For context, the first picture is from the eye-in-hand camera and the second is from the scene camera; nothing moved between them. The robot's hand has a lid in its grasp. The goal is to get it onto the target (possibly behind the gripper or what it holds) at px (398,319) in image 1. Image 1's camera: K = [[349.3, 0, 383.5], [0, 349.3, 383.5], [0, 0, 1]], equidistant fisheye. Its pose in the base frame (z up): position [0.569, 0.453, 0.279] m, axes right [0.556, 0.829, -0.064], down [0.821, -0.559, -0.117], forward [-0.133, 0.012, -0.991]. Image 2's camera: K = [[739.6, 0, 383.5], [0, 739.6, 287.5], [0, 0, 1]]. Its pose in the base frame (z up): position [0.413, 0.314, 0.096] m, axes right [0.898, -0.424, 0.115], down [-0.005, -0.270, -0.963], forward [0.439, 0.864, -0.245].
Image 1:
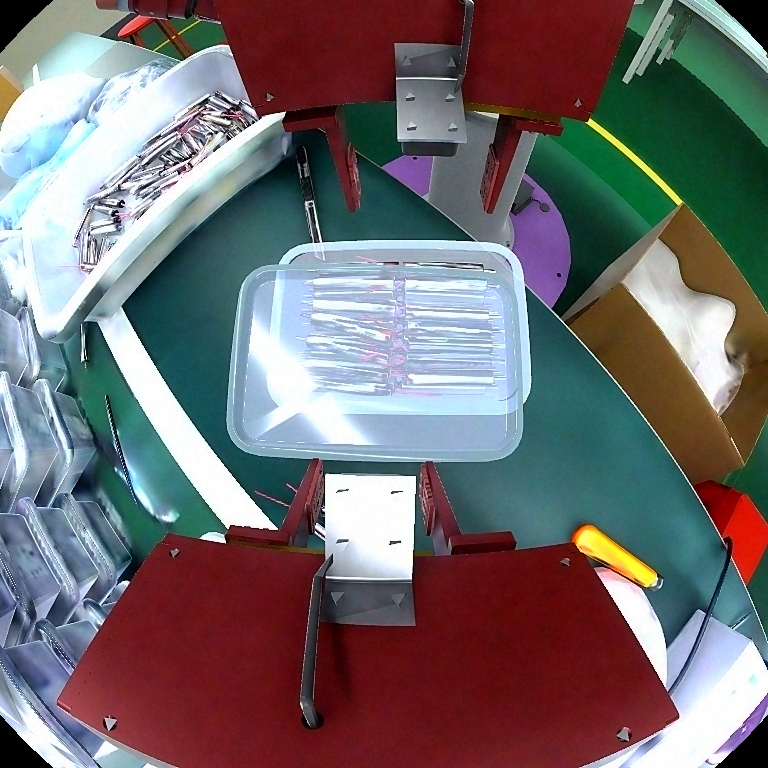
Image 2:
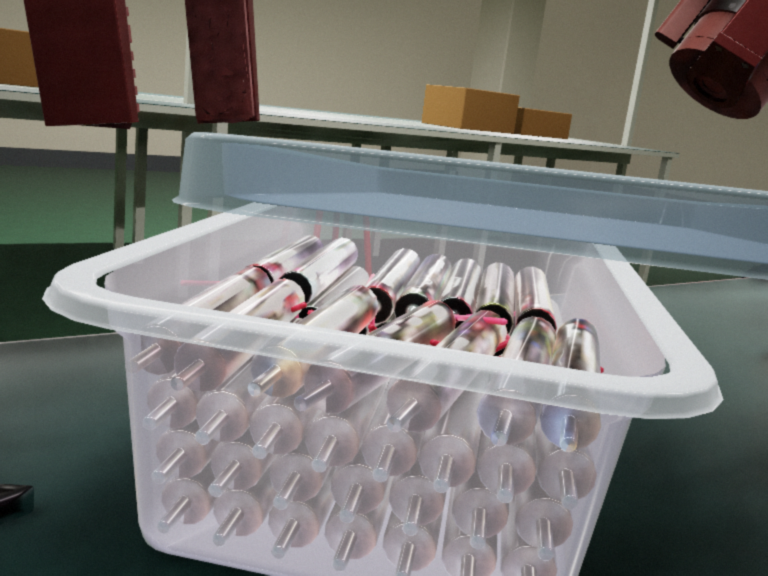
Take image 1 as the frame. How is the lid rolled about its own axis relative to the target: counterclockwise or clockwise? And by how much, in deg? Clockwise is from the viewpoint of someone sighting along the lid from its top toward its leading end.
0°
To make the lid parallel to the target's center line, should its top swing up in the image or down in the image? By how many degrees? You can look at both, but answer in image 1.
1° down
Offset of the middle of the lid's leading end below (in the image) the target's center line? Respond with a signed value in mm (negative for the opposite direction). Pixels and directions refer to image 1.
+29.5
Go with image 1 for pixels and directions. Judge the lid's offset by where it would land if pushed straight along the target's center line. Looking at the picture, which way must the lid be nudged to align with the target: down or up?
Up
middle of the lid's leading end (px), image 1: x=376, y=360
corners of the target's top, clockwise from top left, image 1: x=279, y=245, x=519, y=243, x=532, y=412, x=264, y=409
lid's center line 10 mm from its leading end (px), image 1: x=377, y=356
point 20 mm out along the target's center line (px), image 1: x=397, y=309
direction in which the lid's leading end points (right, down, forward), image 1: [-0.03, 0.14, 0.99]
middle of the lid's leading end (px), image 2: x=537, y=223
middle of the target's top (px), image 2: x=417, y=247
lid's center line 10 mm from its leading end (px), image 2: x=542, y=182
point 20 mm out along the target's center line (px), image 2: x=427, y=174
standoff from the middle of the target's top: 12.6 mm
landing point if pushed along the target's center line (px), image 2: x=528, y=273
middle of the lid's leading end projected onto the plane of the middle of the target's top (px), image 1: x=378, y=363
